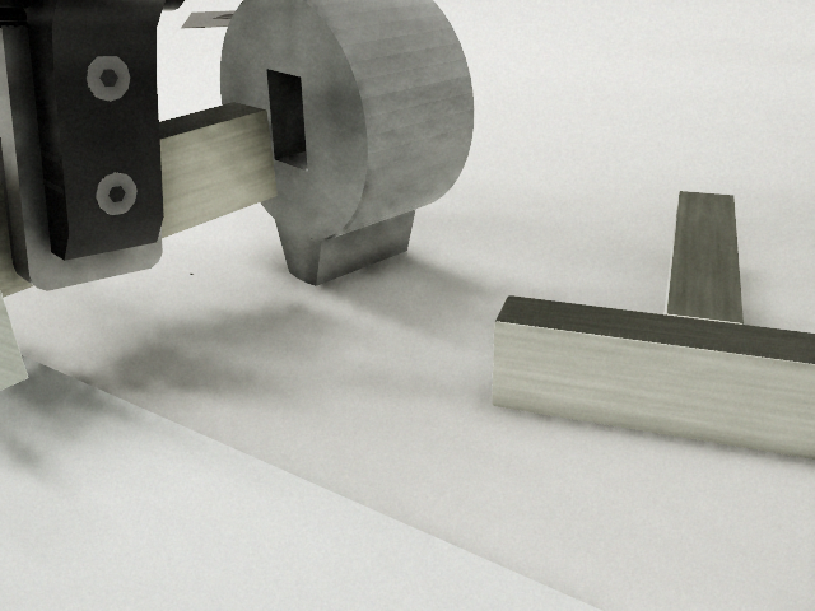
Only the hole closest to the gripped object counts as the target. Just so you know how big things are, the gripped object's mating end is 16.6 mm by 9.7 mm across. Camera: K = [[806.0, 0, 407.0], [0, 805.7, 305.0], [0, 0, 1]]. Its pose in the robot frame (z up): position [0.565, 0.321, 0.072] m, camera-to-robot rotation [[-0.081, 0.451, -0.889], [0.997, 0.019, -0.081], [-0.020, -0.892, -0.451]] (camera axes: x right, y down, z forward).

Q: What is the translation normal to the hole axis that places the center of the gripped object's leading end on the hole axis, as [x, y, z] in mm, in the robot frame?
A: [0.1, 0.1, 4.1]
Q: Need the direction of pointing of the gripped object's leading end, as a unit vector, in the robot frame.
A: [-0.78, 0.62, 0.04]
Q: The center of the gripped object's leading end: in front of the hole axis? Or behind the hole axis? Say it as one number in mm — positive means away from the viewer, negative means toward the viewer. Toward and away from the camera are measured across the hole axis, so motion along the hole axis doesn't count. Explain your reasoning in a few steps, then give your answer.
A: Leading end at [257, 148], hole at [287, 120]
Gap along the axis ≈ 7.3 mm
Pushed straight in, it lands at [288, 141]
Its miss has a component of 3.8 px away from the viewer
Scale that way ≈ 2.86 px/mm
Offset = 3.8 / 2.86 = 1.3 mm
=> 1.3
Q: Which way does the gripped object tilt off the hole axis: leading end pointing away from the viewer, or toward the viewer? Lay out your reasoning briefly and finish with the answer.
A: Leading end at [257, 148]
20 mm back along its center line: [165, 178]
If it were straight, that would be at [160, 172]
The difference has a component of 2.6 px toward the viewer
At about 2.47 px/mm, that's 2.6 / 2.47 = 1.1 mm
Its tail end leans asin(1.1 / 20) = 3° that way, so its leading end points away from the viewer
=> away
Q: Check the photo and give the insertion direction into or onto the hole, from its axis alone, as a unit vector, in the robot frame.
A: [-0.74, 0.67, 0.00]
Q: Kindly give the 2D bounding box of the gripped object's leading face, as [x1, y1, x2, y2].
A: [235, 101, 278, 195]
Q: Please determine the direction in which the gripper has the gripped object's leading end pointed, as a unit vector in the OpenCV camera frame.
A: [0.68, -0.38, 0.63]
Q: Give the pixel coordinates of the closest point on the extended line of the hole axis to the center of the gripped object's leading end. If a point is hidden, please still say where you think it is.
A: [255, 127]
